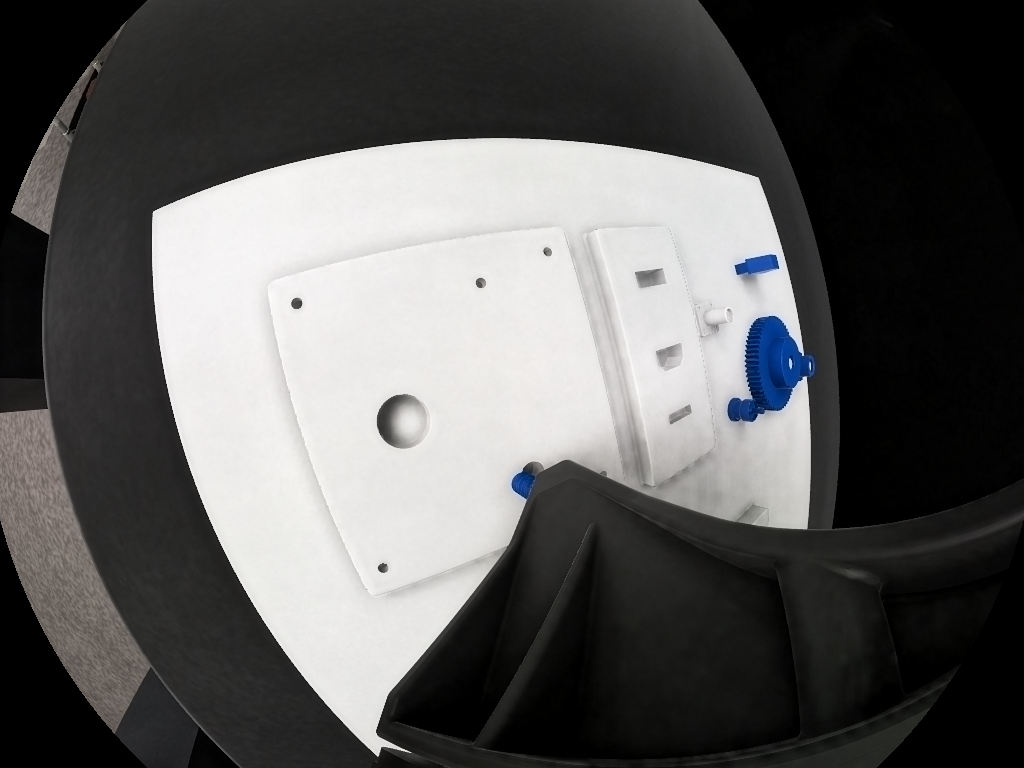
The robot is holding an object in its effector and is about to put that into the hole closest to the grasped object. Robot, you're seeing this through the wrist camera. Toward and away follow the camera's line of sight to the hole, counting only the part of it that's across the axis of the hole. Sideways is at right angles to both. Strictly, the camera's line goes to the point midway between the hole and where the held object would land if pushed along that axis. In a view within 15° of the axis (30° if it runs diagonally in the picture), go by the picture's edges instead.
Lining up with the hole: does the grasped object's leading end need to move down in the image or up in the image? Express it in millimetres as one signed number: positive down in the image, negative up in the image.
-5
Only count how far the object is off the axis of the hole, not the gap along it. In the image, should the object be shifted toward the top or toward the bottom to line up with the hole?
Toward the top
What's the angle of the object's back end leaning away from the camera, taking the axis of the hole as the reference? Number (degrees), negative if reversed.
0.8
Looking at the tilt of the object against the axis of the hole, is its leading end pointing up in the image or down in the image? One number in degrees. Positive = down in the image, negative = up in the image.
-0.7
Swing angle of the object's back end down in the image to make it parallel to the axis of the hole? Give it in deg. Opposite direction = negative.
-0.7
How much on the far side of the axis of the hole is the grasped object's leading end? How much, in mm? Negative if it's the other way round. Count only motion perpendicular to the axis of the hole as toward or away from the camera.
-4
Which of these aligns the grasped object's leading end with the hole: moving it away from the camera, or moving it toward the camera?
away
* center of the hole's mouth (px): x=533, y=473
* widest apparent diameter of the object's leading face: 23 px
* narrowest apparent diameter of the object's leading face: 20 px
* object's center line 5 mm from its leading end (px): x=528, y=486
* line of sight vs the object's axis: 29.2 degrees
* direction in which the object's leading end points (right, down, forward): [-0.39, -0.01, 0.92]
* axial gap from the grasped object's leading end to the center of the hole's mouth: 3 mm
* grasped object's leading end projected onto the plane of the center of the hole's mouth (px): x=518, y=480
